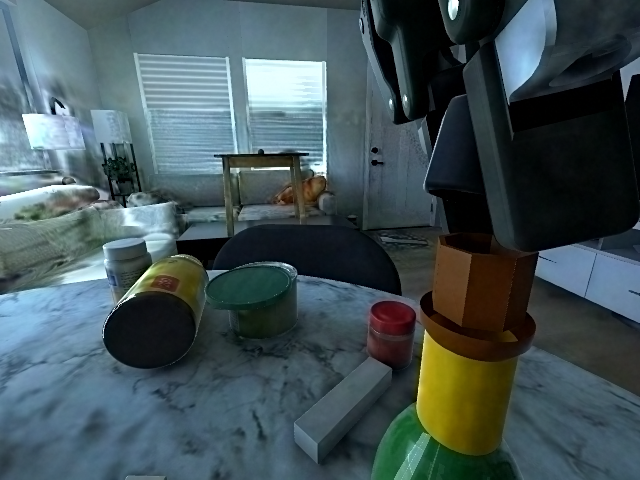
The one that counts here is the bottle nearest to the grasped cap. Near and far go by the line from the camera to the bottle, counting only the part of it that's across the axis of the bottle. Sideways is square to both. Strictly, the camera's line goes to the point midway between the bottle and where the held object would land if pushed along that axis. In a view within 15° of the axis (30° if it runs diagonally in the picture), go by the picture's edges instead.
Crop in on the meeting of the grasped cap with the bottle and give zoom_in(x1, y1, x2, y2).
zoom_in(380, 110, 600, 330)
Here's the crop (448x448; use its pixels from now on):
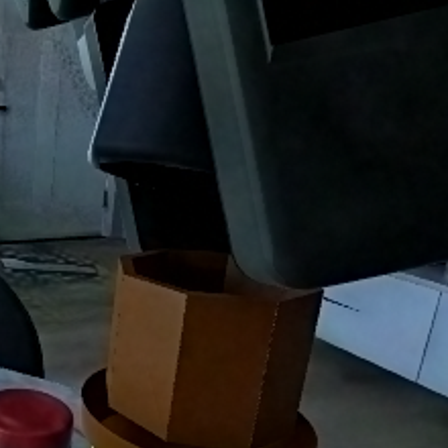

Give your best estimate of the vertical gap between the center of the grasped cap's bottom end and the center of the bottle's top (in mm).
10

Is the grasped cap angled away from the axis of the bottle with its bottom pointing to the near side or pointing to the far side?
Near side

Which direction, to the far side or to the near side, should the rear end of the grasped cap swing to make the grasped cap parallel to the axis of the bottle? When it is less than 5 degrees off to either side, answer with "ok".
Near side

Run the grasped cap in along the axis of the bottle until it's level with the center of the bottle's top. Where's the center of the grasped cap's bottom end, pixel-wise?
[183, 268]

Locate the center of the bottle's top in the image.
[211, 271]

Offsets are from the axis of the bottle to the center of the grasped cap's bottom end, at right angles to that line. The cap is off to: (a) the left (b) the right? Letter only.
a

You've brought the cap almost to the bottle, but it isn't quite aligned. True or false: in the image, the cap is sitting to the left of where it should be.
True

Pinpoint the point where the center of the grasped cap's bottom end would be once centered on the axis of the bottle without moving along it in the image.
[224, 187]

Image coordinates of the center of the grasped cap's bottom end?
[194, 185]

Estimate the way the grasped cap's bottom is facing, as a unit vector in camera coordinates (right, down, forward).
[-0.25, 0.96, 0.11]

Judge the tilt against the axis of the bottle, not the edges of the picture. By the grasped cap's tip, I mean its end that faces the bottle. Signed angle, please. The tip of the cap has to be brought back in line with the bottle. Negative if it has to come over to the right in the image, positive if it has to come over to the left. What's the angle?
-8°

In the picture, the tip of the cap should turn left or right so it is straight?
right
